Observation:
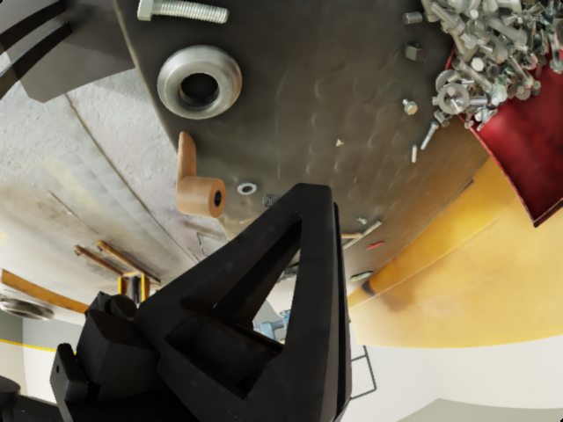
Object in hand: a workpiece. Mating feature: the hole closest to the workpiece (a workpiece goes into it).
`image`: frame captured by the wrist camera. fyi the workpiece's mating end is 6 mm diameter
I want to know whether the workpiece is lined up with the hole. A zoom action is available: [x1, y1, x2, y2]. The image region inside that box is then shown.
[130, 110, 330, 310]
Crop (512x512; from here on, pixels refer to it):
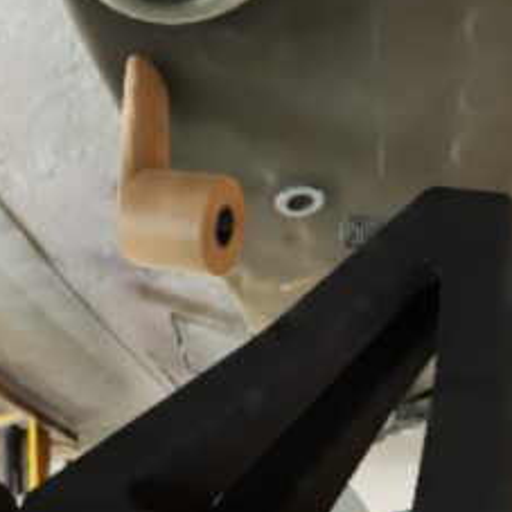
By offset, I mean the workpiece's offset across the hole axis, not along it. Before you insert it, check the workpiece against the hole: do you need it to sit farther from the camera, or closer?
Farther
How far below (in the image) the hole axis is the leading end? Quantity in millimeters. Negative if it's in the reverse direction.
-2
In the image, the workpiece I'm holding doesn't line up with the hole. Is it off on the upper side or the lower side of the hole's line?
upper
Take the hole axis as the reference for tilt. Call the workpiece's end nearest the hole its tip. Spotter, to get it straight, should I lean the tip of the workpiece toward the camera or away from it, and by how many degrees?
Toward the camera, 22°
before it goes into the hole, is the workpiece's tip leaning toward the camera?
no
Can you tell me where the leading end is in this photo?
(347,232)
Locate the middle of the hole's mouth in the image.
(225,226)
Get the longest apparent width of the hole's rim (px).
38
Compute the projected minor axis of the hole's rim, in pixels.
16
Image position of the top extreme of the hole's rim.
(227,207)
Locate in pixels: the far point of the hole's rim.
(232,227)
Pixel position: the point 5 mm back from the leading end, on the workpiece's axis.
(371,234)
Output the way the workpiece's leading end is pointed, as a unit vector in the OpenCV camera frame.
[-0.85, -0.10, 0.52]
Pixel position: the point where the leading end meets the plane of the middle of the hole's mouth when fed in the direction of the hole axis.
(175,212)
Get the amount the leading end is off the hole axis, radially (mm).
23
